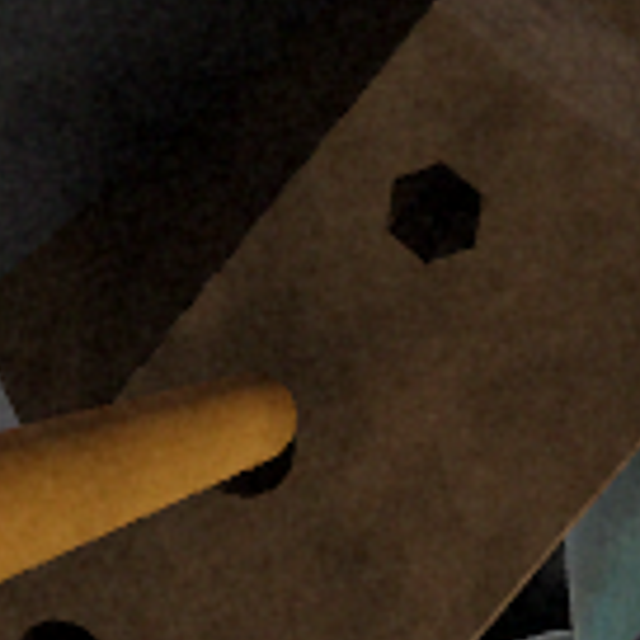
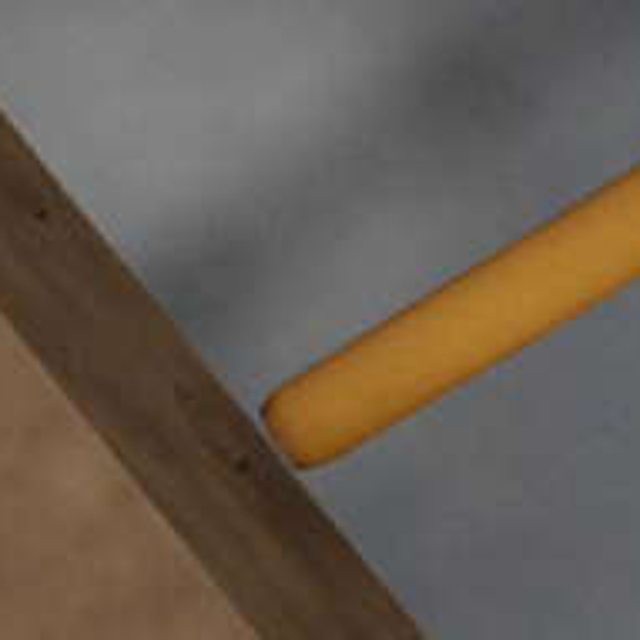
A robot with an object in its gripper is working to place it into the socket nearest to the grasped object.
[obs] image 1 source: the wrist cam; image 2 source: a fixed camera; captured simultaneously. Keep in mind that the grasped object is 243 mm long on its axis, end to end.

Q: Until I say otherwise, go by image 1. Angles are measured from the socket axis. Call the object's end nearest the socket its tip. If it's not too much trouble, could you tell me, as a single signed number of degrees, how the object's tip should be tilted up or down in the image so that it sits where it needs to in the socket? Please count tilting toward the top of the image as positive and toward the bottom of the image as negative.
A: +10°
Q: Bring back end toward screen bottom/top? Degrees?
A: Toward screen bottom, 10°
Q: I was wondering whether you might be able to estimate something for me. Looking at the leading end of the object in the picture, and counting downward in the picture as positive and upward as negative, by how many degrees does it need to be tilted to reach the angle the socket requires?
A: -10°
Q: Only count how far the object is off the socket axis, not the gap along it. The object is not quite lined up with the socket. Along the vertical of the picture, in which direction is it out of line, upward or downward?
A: Upward
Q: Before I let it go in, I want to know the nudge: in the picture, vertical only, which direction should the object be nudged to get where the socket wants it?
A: Down
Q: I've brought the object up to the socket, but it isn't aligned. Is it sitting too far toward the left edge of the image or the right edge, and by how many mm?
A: The right edge, 1.7 mm
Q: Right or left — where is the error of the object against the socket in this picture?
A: Right
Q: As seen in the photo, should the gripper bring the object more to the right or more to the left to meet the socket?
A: It should bring it more to the left.
